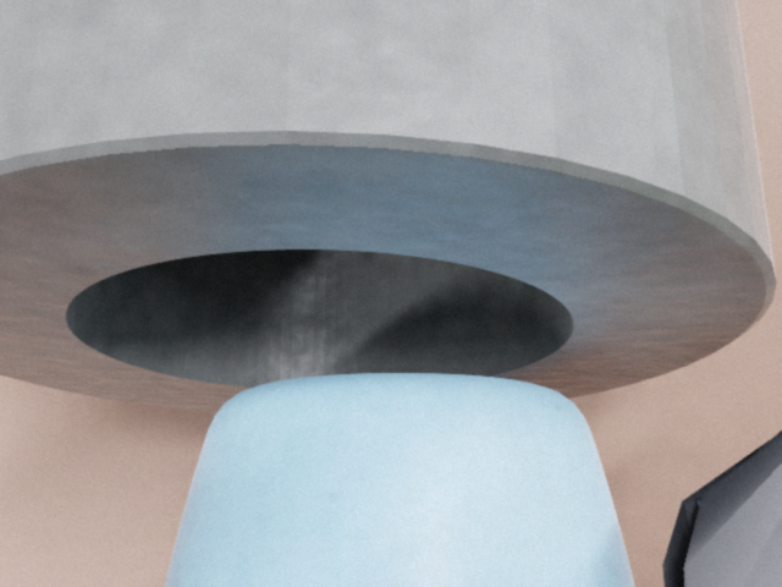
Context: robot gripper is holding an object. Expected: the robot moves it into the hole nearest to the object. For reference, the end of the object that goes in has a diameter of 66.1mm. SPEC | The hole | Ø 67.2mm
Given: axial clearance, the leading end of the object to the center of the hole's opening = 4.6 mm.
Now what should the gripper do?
Swing the object's rear end 5° to the near side, pivoting on its leading end. Shift the object 10.8 mm left and 13.4 mm to the near side. Then slide it straight in.

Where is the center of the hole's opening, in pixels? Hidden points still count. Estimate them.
(324, 338)

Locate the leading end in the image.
(399, 393)

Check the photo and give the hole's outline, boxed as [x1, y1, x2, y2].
[66, 250, 573, 391]

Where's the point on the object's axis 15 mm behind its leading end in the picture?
(399, 496)

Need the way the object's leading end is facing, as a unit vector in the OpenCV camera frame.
[0.00, -0.97, 0.24]

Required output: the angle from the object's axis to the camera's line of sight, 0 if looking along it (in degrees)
82

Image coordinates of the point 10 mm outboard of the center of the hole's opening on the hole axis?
(322, 410)

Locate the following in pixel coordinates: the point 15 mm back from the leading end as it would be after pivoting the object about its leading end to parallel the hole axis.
(399, 495)

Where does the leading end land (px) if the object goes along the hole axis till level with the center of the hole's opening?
(399, 363)
